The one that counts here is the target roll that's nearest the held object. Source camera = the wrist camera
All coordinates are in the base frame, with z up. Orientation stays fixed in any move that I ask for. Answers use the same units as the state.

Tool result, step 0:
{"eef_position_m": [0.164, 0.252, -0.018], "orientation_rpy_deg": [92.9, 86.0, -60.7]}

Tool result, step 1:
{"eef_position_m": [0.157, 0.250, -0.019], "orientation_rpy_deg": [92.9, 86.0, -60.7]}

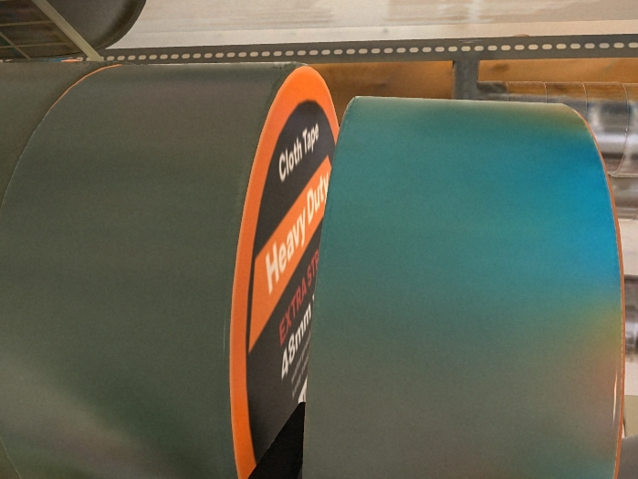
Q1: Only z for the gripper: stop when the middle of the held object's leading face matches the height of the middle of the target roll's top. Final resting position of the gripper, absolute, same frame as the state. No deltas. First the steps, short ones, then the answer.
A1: Now at [0.157, 0.250, -0.019]
Move by [0.000, 0.000, -0.009]
x: 0.157 + 0.000 = 0.157
y: 0.250 + 0.000 = 0.250
z: -0.019 - 0.009 = -0.028
Answer: [0.157, 0.250, -0.028]
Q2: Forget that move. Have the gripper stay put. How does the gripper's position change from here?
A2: [0.000, 0.000, 0.000]
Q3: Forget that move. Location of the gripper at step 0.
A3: [0.164, 0.252, -0.018]
